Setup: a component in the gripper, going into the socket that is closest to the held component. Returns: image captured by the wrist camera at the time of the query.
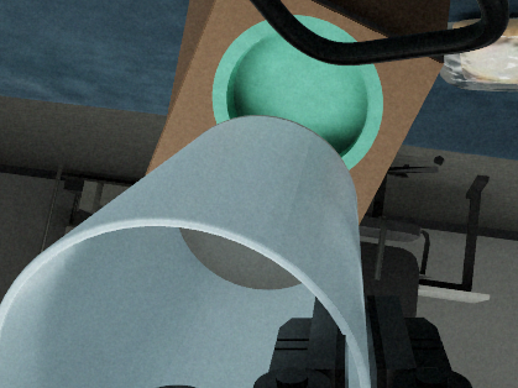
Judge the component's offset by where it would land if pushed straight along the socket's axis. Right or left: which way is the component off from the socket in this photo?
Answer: It's off to the right.
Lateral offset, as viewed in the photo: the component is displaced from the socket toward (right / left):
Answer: Right
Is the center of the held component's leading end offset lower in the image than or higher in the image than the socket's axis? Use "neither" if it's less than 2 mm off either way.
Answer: lower
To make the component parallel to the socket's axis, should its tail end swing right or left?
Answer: left
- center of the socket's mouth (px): (296, 103)
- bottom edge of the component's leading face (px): (265, 291)
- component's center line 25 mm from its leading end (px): (249, 235)
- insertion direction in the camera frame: [0.16, -0.29, 0.94]
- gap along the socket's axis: 93.2 mm
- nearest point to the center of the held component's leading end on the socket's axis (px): (244, 163)
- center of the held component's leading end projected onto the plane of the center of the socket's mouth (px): (309, 134)
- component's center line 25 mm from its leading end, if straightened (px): (244, 235)
